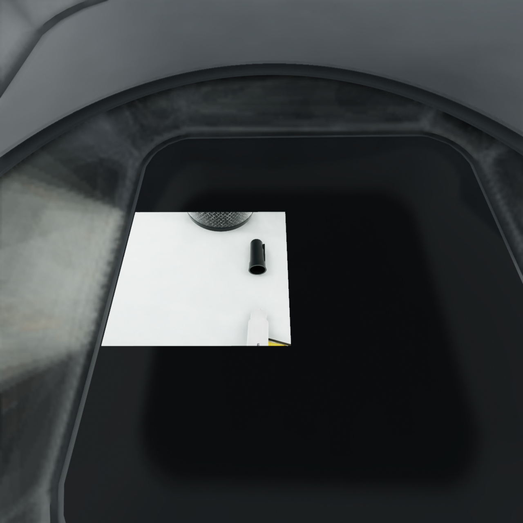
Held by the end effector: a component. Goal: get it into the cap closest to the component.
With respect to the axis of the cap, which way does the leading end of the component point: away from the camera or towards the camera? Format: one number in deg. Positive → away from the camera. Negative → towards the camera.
+11
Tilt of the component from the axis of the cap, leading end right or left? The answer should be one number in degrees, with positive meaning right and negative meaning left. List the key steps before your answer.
Leading end at [259, 308]
20 mm back along its center line: [258, 330]
If it were straight, that would be at [260, 332]
The difference has a component of 1.6 px left
At about 1.3 px/mm, that's 1.6 / 1.3 = 1.2 mm
Its back end leans asin(1.2 / 20) = 3° that way, so its leading end points right
So: +3
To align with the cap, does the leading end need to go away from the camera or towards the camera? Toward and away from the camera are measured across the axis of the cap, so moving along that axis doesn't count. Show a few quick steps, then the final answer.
Leading end at [259, 308], cap at [257, 270]
Gap along the axis ≈ 34.8 mm
Pushed straight in, it lands at [257, 273]
Its miss has a component of 3.0 px away from the camera
Scale that way ≈ 0.59 px/mm
Offset = 3.0 / 0.59 = 5.1 mm
So: towards
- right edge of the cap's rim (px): [265, 269]
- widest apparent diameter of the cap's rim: 15 px
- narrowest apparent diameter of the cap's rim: 8 px
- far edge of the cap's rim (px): [257, 274]
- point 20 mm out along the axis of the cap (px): [258, 289]
